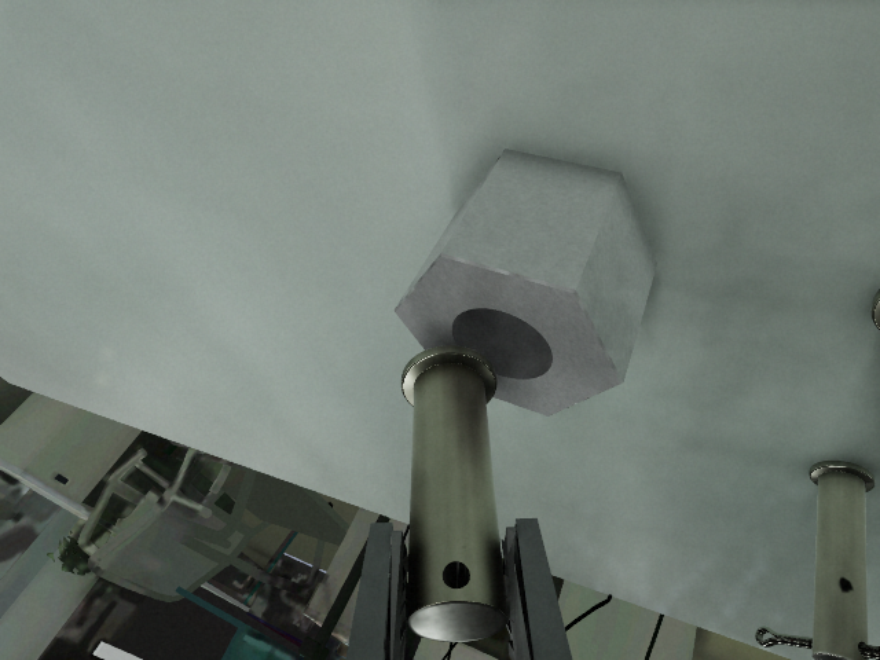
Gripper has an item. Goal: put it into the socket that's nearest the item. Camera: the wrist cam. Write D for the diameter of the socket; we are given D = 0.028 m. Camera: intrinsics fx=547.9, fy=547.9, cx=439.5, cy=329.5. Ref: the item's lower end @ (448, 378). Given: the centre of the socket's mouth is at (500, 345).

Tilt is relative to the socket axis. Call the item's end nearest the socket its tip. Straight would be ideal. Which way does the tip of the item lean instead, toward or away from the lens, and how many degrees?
Away from the lens, 18°
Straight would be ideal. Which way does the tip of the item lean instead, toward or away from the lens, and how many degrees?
Away from the lens, 18°
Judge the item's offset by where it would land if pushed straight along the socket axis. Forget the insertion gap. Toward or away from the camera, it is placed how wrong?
Too far away from the camera
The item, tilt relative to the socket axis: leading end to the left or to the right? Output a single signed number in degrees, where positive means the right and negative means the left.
-21
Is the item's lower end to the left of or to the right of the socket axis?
left
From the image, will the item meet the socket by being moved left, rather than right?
No
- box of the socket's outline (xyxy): [451, 308, 552, 379]
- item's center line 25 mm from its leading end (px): (451, 452)
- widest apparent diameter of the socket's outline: 107 px
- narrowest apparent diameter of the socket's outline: 61 px
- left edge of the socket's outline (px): (452, 322)
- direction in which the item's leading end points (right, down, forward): [-0.01, -0.66, 0.76]
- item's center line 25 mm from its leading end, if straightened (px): (409, 455)
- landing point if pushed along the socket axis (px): (458, 359)
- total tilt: 27°
